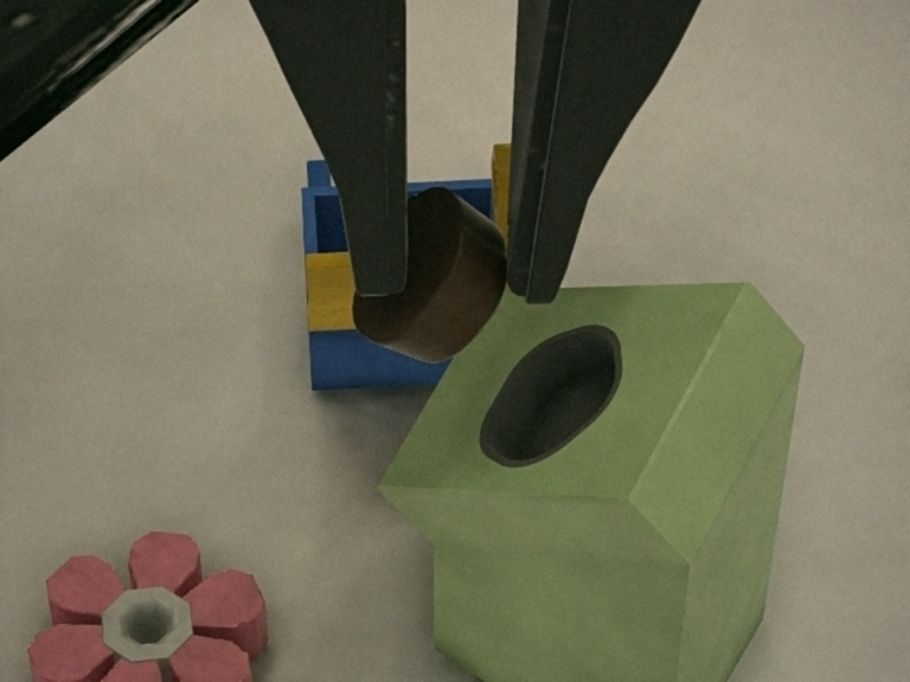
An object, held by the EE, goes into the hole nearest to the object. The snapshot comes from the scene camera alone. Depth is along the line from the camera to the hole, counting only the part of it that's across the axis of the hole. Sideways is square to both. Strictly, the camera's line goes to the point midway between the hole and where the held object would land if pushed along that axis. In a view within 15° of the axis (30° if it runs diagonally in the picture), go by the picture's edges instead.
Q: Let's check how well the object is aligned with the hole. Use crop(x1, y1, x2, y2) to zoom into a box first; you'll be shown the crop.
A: crop(330, 170, 750, 590)
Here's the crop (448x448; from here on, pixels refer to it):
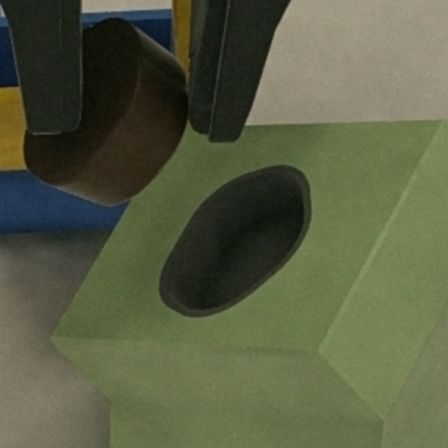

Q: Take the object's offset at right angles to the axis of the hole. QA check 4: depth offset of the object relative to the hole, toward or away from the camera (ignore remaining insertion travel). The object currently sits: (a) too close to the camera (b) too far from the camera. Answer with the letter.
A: a

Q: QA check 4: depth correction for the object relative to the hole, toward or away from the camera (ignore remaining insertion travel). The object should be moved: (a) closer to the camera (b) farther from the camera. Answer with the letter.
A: b

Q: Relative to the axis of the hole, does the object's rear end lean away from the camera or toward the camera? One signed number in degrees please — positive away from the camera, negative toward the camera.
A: -3

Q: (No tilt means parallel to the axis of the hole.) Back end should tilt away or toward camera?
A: away

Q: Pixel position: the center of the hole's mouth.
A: (236,240)

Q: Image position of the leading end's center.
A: (156,141)

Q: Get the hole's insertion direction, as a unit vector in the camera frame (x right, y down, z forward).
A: [0.59, 0.62, 0.52]

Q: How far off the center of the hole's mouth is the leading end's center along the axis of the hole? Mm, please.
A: 26.7 mm

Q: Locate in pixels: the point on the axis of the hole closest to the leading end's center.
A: (141,138)

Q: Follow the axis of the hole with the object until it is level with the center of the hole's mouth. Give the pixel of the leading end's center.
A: (251,244)

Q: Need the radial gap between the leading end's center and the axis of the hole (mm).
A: 4.2
